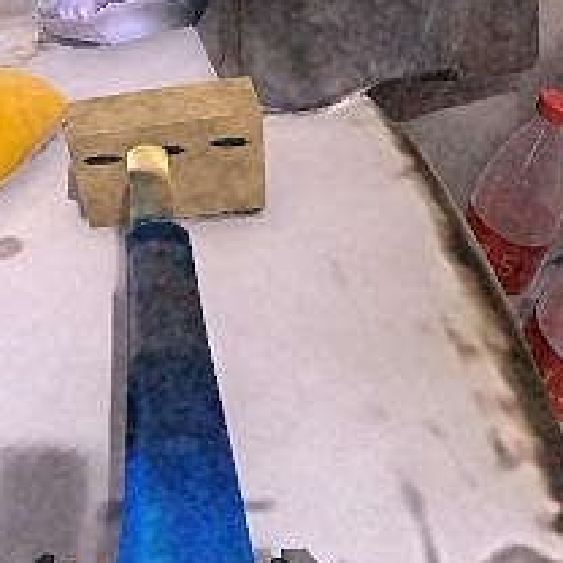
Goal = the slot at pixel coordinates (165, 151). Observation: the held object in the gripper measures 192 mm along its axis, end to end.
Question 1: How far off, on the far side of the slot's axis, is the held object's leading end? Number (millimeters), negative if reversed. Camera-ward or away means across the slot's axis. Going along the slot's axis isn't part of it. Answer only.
-14.3

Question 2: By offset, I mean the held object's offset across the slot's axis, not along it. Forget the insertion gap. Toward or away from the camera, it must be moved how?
Away from the camera

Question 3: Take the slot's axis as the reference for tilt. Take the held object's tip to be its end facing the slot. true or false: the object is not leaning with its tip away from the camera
false

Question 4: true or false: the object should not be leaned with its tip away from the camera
true

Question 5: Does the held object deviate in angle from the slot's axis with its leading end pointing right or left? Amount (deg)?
Left, 1°

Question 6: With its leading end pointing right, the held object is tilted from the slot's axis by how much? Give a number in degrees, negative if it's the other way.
-1

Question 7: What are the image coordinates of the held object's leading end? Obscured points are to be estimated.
[146, 145]

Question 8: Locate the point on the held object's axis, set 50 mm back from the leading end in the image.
[154, 234]

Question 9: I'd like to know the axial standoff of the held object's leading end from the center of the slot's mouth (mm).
17.2 mm

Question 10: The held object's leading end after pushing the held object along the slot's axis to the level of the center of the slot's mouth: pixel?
[144, 120]
